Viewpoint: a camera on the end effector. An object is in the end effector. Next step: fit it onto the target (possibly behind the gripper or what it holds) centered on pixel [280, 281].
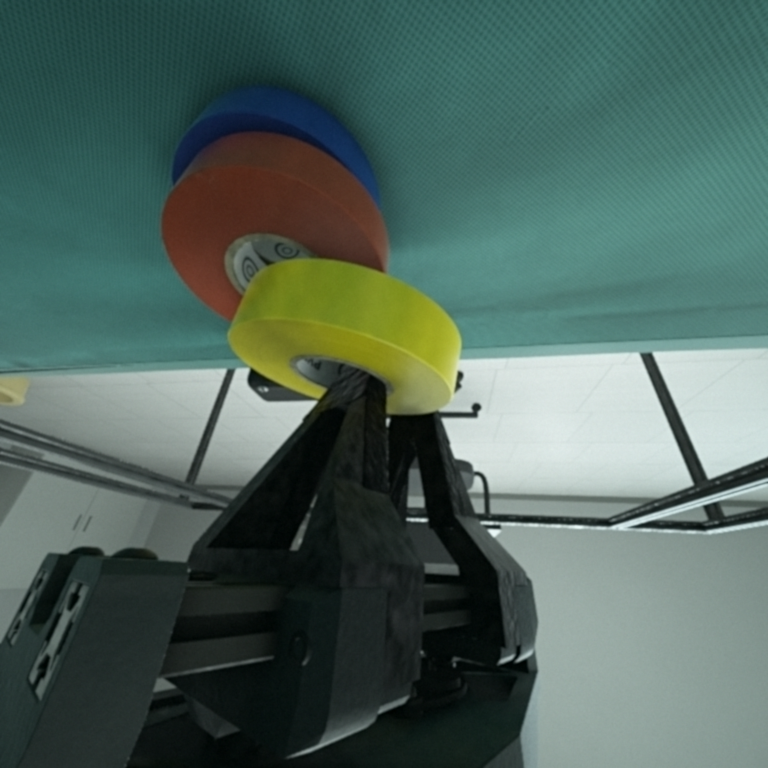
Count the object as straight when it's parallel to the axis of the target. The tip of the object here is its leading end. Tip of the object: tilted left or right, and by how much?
Right by 5°
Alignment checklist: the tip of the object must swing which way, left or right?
left
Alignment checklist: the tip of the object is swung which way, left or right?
right
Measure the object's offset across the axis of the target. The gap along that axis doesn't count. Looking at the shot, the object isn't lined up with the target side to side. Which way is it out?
Right
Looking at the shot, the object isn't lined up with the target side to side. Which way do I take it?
Left
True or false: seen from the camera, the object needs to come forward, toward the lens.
True
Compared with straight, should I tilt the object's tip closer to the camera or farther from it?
Farther from the camera.
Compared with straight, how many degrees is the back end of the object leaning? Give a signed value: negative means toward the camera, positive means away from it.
+13°
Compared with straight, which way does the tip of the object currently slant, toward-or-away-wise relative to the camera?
Toward the camera
